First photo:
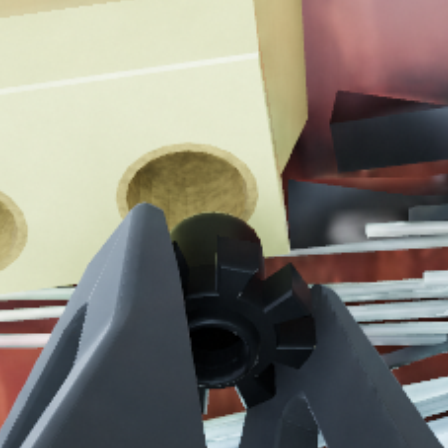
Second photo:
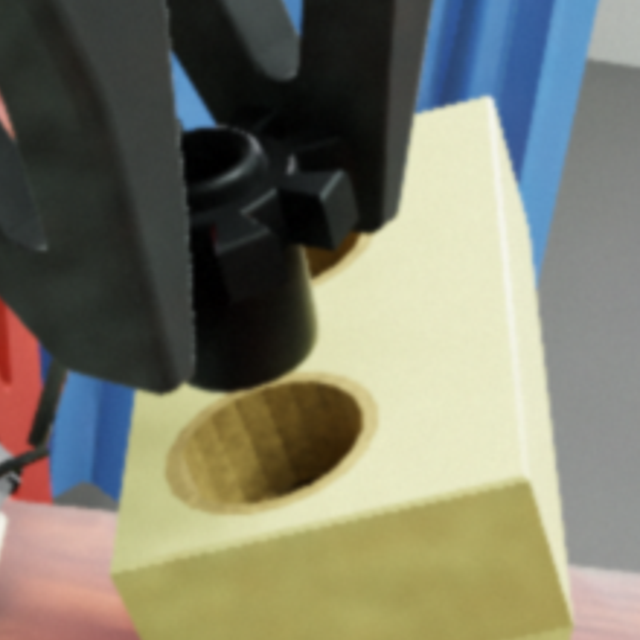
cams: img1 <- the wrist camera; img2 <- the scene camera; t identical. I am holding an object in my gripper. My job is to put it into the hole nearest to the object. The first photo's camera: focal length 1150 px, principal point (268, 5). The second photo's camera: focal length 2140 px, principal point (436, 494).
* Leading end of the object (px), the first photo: (212, 246)
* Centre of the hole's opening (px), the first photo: (187, 197)
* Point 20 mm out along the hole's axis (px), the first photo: (189, 300)
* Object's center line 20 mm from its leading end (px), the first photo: (211, 356)
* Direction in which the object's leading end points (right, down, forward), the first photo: [-0.04, -0.49, 0.87]
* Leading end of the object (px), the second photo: (246, 353)
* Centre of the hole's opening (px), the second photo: (271, 441)
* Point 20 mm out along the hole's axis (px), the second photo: (203, 268)
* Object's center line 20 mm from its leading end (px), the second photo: (190, 157)
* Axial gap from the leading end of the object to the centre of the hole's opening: 12.5 mm
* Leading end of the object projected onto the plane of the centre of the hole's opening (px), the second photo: (288, 460)
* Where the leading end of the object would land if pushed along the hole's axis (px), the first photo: (209, 184)
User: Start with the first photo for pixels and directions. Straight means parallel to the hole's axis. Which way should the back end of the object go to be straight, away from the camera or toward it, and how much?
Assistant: Away from the camera, 4 degrees.
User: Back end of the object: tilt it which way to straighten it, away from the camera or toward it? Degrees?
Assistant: Away from the camera, 4°
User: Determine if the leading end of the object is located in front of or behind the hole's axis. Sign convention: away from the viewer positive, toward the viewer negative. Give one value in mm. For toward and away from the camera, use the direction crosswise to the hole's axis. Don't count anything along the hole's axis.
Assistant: -2.3
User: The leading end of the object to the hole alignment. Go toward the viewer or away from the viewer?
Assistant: Away
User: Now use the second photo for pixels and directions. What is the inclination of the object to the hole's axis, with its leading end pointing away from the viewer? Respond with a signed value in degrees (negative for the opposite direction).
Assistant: -1
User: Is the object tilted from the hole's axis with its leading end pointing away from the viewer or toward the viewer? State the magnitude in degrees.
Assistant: Toward, 1°
